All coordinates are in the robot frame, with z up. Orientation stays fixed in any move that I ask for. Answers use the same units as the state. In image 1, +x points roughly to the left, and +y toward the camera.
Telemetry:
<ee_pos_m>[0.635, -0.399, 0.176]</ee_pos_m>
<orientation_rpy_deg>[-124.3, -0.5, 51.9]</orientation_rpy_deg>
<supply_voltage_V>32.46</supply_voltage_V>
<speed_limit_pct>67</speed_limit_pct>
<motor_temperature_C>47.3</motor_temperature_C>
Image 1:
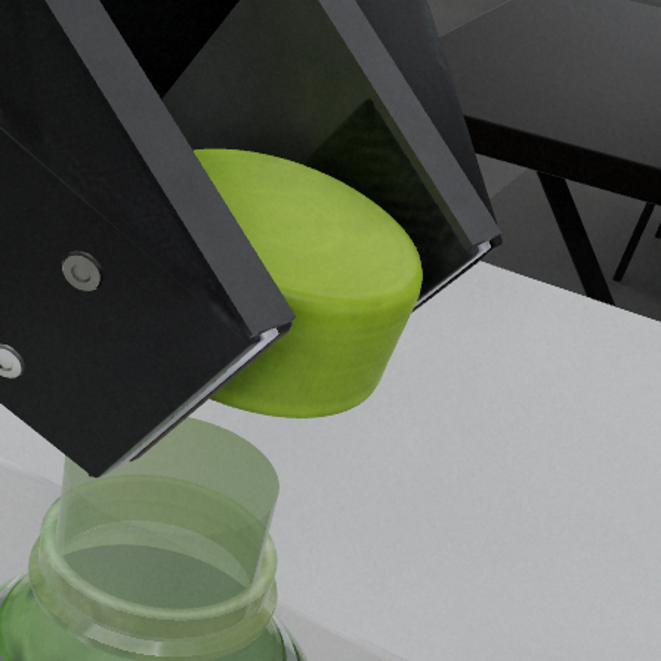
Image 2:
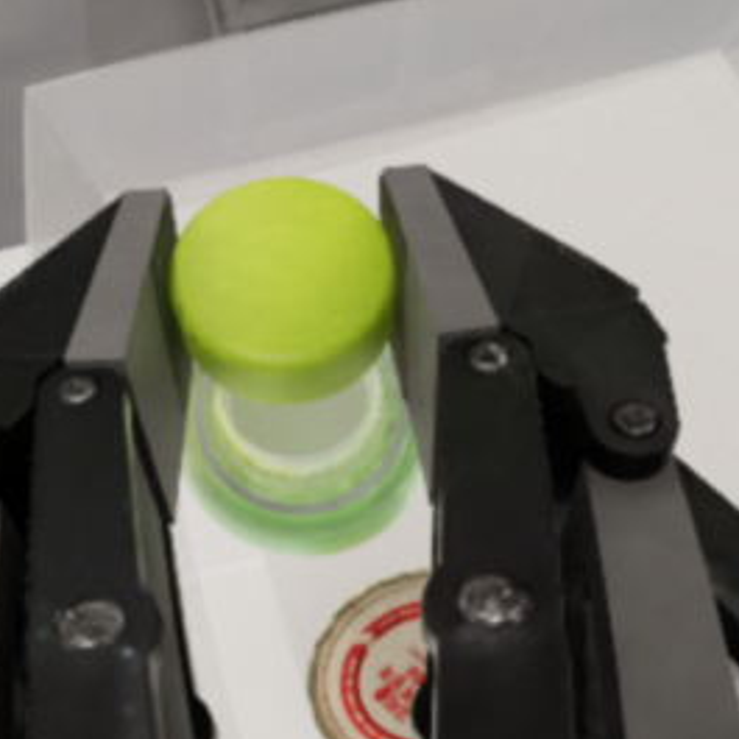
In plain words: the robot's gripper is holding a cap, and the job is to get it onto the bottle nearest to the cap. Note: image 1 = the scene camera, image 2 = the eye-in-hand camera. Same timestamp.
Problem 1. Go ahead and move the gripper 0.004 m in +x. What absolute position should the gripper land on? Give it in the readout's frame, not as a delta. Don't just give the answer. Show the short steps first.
Now at [0.635, -0.399, 0.176]
Move by [0.004, 0.000, 0.000]
x: 0.635 + 0.004 = 0.639
y: -0.399 + 0.000 = -0.399
z: 0.176 + 0.000 = 0.176
Answer: [0.639, -0.399, 0.176]

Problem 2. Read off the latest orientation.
[-124.3, -0.5, 51.9]
